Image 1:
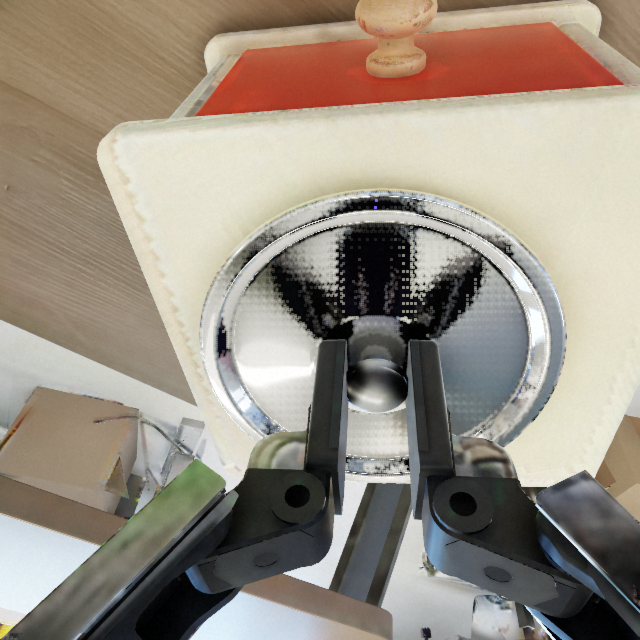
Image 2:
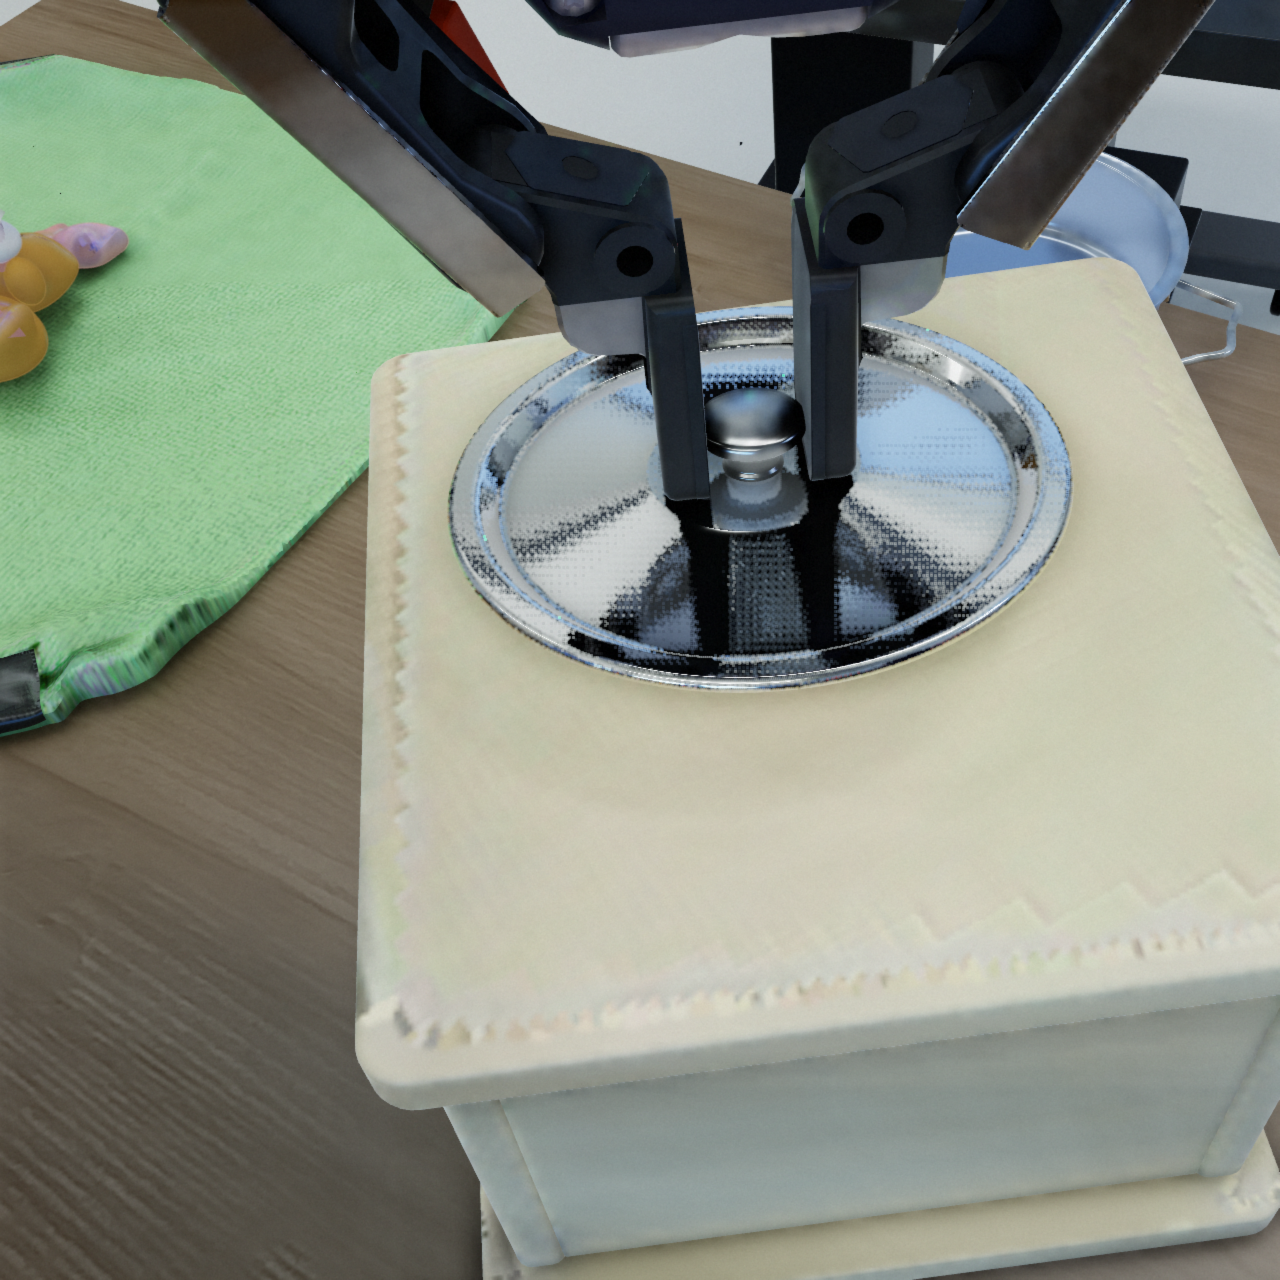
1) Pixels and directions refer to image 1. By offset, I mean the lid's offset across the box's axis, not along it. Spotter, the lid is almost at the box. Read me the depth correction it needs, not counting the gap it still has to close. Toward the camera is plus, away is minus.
-12.8 mm

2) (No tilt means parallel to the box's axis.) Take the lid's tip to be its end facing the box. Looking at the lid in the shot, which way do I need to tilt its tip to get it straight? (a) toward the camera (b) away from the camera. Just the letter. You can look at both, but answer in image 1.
a

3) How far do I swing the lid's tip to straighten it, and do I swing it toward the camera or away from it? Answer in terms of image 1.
8°, toward the camera

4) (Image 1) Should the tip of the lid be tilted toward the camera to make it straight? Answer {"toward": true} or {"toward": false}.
{"toward": true}

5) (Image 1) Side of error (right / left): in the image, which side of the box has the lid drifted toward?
Left

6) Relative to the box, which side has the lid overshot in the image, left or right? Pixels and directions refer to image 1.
Left
